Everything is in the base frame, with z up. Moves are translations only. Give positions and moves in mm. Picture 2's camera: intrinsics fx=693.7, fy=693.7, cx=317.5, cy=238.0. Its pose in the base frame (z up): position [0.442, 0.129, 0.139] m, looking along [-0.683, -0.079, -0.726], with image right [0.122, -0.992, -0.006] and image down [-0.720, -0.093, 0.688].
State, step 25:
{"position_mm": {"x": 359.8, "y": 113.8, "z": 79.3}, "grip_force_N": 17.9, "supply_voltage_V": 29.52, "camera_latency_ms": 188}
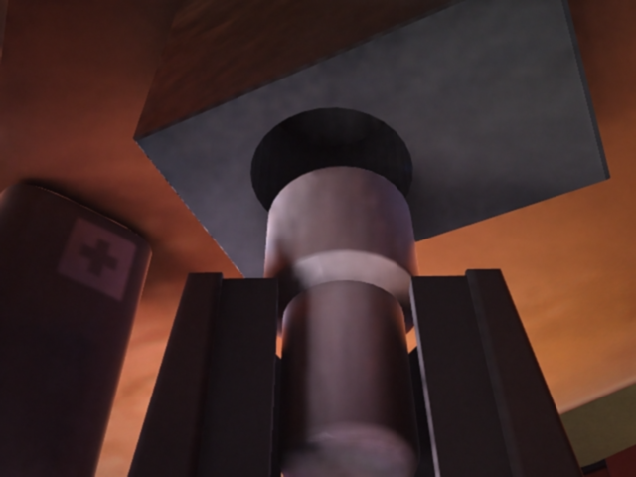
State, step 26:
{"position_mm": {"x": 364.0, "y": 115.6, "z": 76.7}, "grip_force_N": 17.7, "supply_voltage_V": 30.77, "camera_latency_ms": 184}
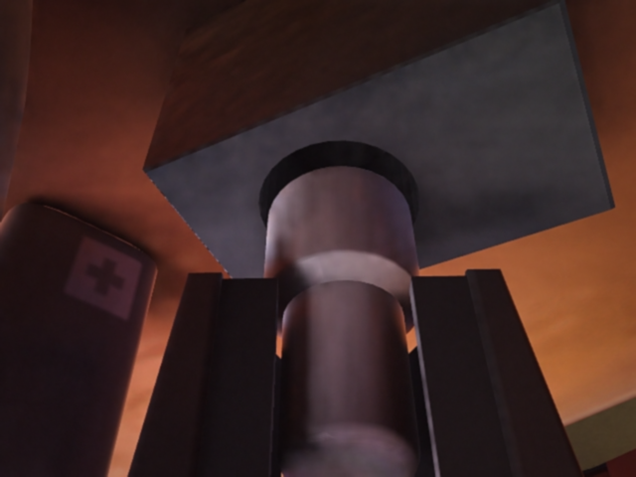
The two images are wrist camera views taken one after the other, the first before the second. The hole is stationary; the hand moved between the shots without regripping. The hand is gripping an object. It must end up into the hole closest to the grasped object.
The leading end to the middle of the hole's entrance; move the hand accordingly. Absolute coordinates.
{"x": 365.8, "y": 115.8, "z": 75.3}
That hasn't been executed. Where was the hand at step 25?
{"x": 359.8, "y": 113.8, "z": 79.3}
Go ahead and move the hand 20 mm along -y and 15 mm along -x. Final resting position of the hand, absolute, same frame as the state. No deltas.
{"x": 349.0, "y": 95.6, "z": 76.7}
